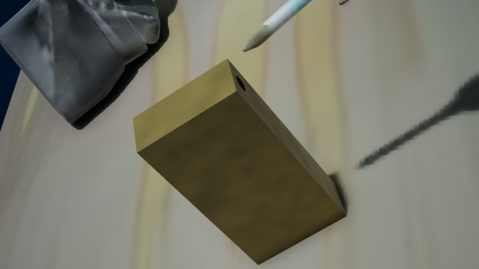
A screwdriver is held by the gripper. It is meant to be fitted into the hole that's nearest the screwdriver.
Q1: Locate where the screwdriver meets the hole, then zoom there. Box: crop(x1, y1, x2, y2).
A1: crop(190, 0, 310, 120)
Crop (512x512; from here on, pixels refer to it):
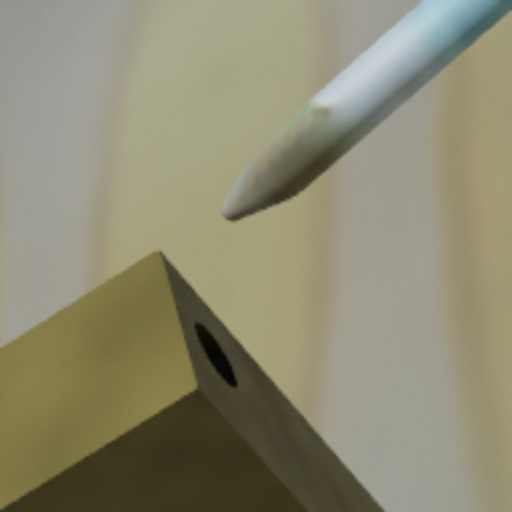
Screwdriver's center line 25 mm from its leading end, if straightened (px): [469, 62]
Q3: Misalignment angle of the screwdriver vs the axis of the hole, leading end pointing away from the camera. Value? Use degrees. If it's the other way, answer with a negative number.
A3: 2.5
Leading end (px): [225, 216]
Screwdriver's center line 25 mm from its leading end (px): [438, 24]
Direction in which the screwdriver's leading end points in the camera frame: [-0.72, 0.63, 0.30]
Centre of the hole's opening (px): [215, 354]
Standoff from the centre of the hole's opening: 8 mm
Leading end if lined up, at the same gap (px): [289, 309]
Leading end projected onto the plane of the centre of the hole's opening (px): [151, 263]
